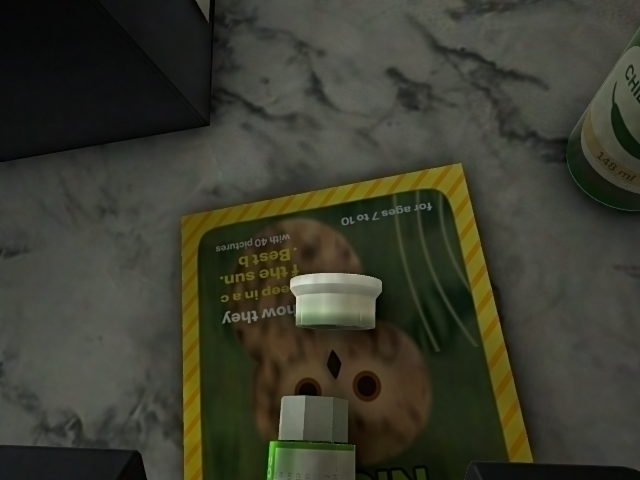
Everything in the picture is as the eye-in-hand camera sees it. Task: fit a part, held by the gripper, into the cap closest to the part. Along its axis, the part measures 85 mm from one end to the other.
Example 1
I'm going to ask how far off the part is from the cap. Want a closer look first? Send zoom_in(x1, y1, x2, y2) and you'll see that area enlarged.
zoom_in(200, 270, 410, 480)
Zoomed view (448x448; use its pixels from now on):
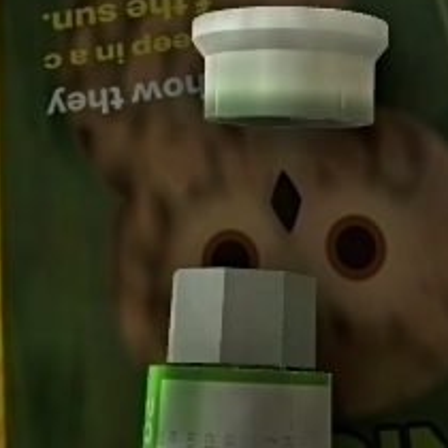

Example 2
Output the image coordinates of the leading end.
x=243, y=275

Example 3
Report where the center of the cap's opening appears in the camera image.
x=288, y=122

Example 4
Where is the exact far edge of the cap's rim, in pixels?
x=286, y=126

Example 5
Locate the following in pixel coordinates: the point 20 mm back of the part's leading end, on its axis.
x=237, y=412

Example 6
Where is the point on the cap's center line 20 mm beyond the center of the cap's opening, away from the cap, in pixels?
x=286, y=245

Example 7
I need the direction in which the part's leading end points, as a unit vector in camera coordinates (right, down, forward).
[0.04, -0.90, 0.44]

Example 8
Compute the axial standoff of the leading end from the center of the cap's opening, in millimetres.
24.8 mm

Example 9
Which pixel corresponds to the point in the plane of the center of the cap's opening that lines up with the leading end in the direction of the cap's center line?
x=248, y=121

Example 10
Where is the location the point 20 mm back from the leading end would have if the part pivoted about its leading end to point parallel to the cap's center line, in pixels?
x=239, y=409

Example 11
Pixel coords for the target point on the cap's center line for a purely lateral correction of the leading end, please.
x=285, y=276

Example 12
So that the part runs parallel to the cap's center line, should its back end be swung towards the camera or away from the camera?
away

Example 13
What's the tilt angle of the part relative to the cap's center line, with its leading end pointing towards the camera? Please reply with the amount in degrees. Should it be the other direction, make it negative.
-10.9

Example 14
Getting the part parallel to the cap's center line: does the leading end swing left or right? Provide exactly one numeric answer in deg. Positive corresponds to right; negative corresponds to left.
-0.5

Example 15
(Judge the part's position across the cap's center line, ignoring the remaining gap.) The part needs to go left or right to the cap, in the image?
Right

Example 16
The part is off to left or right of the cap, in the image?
Left

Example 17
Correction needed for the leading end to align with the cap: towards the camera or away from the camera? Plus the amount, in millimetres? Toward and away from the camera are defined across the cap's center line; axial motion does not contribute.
Unclear from this view: somewhere between 19.0 mm towards and 5.0 mm away. A closer look or another angle would help.
